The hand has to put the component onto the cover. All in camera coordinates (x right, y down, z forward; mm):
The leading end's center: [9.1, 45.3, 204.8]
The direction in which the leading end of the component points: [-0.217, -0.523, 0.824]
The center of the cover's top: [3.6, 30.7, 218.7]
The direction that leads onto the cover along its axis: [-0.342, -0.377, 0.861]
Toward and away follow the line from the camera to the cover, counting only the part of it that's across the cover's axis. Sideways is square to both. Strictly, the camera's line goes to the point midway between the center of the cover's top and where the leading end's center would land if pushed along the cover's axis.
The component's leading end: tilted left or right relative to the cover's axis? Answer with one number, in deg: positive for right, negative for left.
11

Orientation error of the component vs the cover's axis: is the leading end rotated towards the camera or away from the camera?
Towards

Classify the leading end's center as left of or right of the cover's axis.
Left

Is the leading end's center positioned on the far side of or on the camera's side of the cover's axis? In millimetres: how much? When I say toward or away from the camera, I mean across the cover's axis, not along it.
Far side, 6.2 mm
